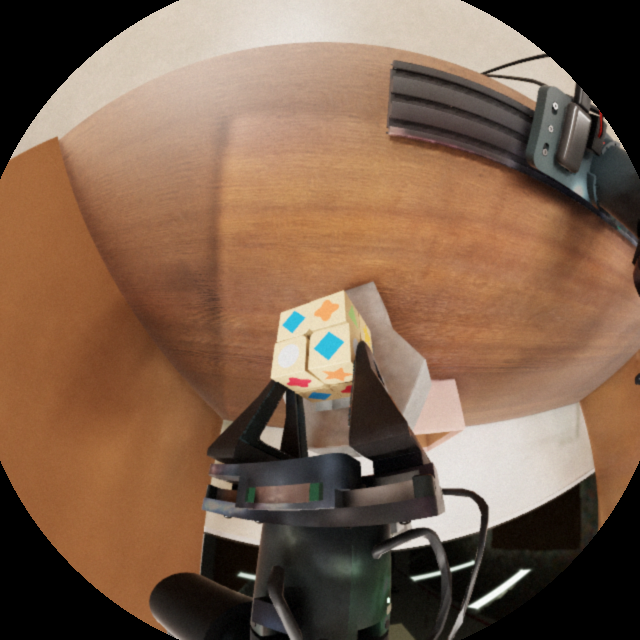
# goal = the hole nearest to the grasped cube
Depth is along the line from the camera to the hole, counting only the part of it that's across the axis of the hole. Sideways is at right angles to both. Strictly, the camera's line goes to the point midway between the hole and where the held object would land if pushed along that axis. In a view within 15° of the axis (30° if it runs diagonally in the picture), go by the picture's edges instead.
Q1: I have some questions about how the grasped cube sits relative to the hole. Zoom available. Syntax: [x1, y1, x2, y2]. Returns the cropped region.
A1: [290, 320, 440, 470]
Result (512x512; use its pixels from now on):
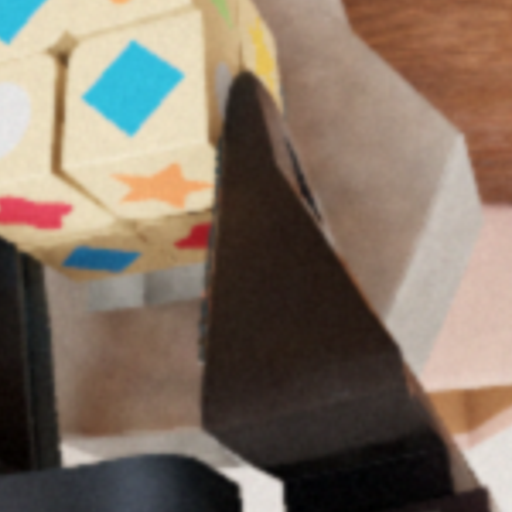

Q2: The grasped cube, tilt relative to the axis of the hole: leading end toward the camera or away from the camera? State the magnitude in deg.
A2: 4° away

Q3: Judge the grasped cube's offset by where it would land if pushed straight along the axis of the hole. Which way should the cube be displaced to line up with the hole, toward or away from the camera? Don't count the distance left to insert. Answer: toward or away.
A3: away

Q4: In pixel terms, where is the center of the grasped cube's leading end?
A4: (178, 160)

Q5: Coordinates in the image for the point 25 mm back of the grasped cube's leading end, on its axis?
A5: (126, 109)

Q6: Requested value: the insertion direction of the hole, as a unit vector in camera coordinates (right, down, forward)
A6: [0.47, 0.61, 0.64]

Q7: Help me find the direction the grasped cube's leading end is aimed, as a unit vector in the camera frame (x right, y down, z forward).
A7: [0.47, 0.54, 0.70]

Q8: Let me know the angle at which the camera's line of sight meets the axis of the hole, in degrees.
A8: 36

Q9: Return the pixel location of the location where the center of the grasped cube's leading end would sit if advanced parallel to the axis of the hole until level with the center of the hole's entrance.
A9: (212, 199)

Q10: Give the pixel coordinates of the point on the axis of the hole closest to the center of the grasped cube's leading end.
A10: (152, 158)
